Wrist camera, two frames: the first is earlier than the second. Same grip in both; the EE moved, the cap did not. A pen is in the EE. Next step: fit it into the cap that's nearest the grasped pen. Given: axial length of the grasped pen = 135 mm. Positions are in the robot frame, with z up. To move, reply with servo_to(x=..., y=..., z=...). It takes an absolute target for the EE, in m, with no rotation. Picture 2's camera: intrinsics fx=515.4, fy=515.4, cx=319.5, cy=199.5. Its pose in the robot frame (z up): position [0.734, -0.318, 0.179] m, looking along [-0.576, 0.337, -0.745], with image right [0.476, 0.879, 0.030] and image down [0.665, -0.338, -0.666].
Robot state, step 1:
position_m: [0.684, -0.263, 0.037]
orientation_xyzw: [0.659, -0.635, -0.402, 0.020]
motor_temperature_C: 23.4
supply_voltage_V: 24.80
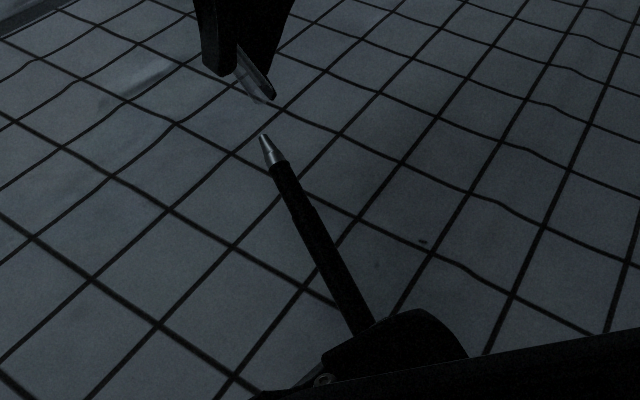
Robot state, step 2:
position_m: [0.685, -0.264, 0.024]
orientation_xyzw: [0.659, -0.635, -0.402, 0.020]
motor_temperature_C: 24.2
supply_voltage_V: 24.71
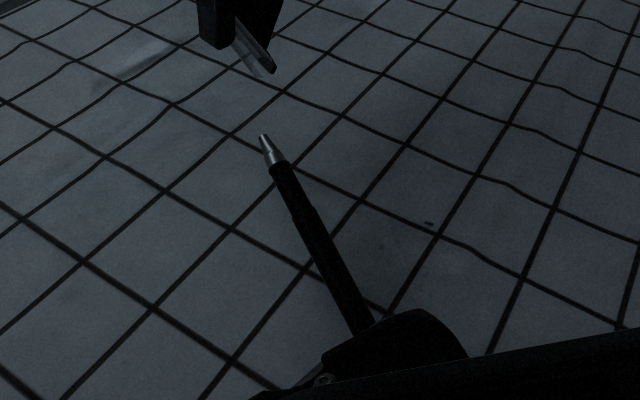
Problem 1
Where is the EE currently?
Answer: [0.685, -0.264, 0.024]
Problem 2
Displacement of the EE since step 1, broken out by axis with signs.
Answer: [0.001, -0.001, -0.013]
